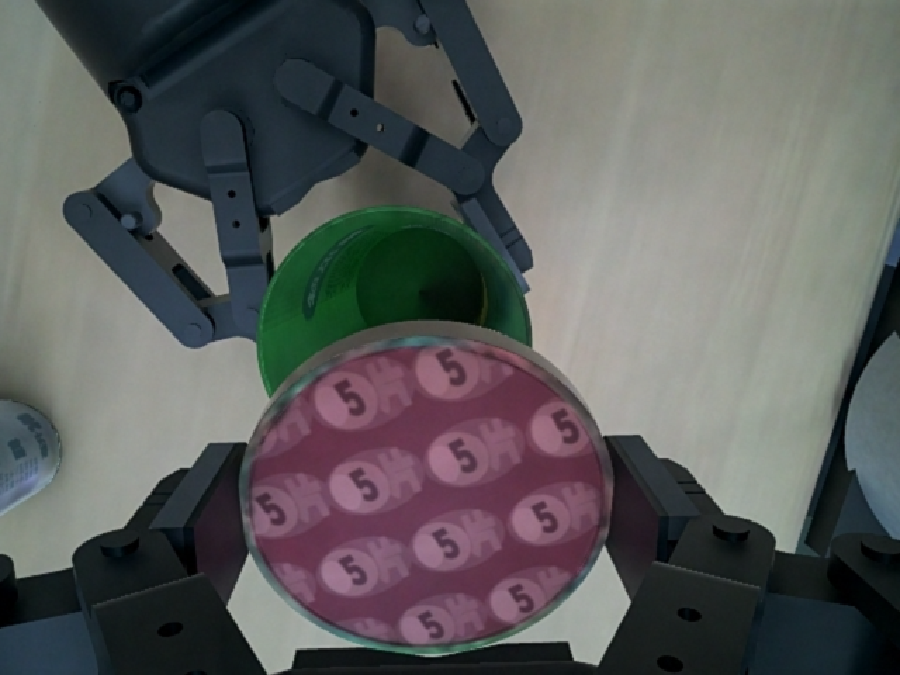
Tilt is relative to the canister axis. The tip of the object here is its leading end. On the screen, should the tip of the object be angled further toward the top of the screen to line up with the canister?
No
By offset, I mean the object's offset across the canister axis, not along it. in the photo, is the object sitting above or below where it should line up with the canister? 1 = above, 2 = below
2
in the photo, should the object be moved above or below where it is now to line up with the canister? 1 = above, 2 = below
1
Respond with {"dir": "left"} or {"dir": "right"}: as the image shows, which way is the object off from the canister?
{"dir": "right"}
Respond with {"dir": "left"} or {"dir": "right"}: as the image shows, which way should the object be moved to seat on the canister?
{"dir": "left"}
